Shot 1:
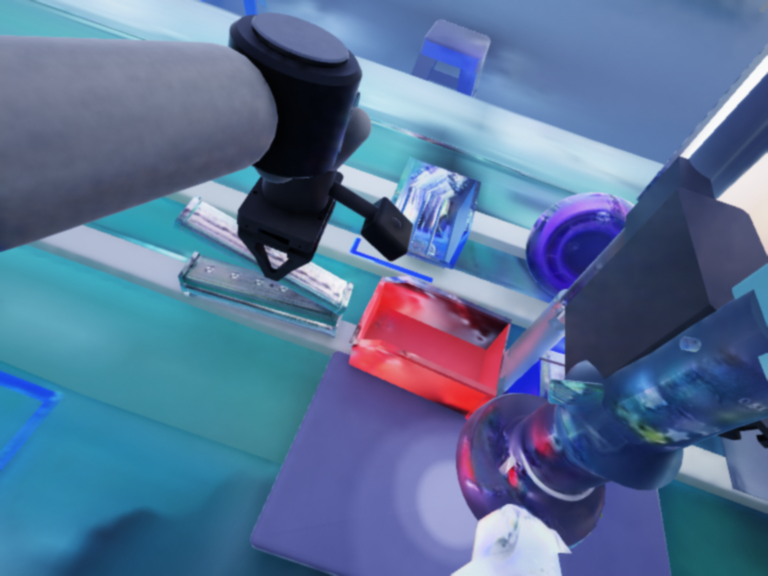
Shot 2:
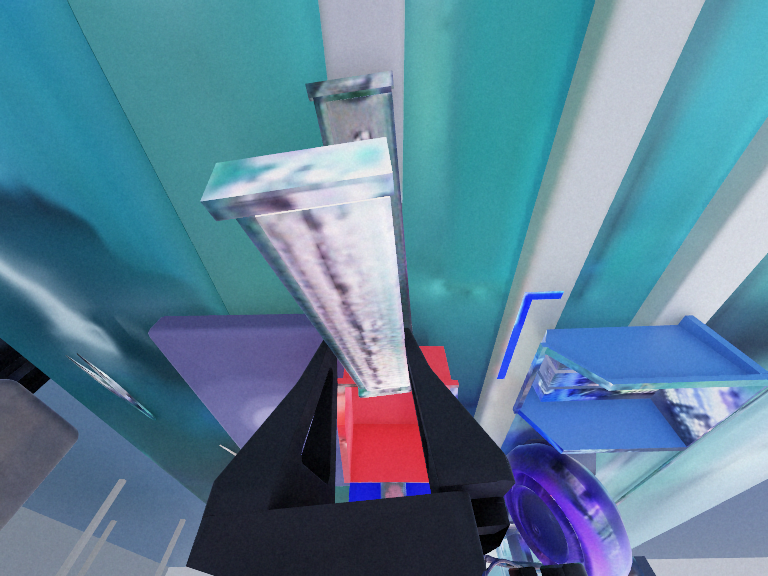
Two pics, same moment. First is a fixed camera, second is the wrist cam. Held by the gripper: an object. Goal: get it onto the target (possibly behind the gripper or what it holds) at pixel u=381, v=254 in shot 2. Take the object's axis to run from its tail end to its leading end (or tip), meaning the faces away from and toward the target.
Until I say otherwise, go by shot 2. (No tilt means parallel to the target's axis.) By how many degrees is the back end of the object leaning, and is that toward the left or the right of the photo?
6°, toward the right.
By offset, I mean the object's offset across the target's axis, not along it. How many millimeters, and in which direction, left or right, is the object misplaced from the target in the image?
7.7 mm, left
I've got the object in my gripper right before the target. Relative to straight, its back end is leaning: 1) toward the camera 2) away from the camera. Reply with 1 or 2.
2
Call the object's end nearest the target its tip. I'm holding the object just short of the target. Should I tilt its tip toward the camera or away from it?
Away from the camera.
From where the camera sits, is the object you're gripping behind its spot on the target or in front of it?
Behind
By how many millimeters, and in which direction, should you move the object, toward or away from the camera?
9.5 mm toward the camera
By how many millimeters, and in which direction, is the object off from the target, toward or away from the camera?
9.5 mm away from the camera
